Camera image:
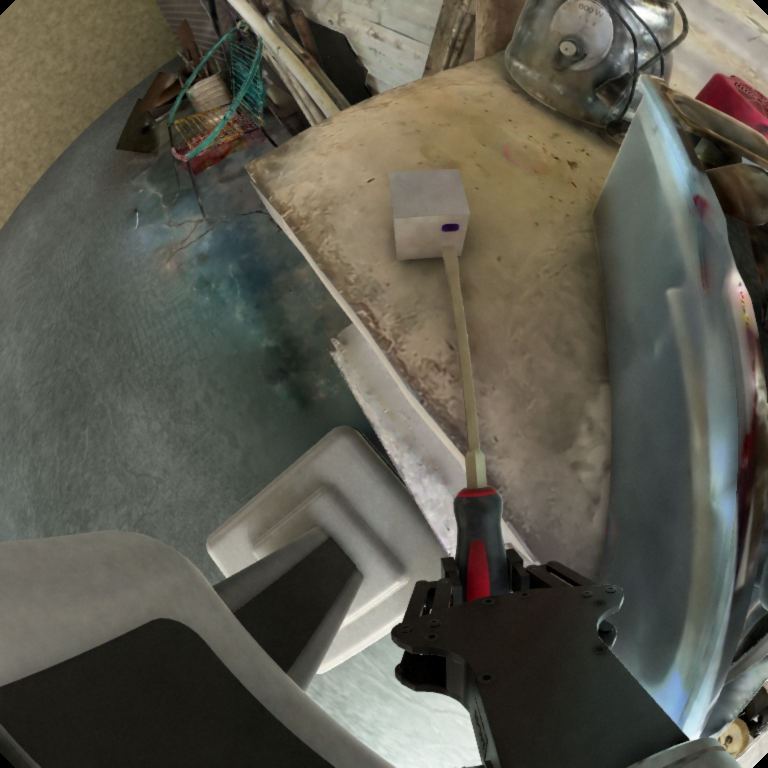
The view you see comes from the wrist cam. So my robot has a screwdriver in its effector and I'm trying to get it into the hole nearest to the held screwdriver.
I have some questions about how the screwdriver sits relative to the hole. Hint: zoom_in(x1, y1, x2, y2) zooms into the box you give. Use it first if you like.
zoom_in(380, 200, 480, 300)
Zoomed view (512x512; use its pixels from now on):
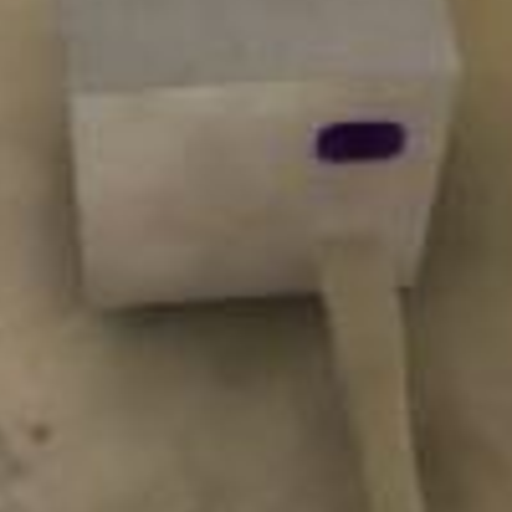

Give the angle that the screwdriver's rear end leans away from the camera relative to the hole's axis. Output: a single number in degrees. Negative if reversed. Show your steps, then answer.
If it were straight, the screwdriver would be seen about 57° from end-on
It's seen about 58° from end-on
Its rear end leans 58 - 57 = 1° farther from the camera, so its leading end points closer to the camera
Final answer: 1

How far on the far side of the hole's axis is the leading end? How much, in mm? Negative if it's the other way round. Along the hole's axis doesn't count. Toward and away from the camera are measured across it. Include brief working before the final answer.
Leading end at (350, 236), hole at (361, 141)
Gap along the axis ≈ 13.4 mm
Pushed straight in, it lands at (334, 146)
Its miss has a component of 0.9 px farther from the camera
Scale that way ≈ 4.7 px/mm
Offset = 0.9 / 4.7 = 0.2 mm
Final answer: 0.2

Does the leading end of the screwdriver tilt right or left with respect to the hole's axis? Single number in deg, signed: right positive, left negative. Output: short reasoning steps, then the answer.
Leading end at (350, 236)
30 mm back along its center line: (386, 461)
If it were straight, that would be at (387, 460)
The difference has a component of 0.9 px left
At about 8.95 px/mm, that's 0.9 / 8.95 = 0.1 mm
Its rear end leans asin(0.1 / 30) = 0° that way
Final answer: 0

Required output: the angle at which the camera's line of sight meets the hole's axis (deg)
55°

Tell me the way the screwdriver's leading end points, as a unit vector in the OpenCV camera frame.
[-0.07, -0.98, 0.20]

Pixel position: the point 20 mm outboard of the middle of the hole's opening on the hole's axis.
(386, 278)

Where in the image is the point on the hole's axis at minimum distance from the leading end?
(377, 231)
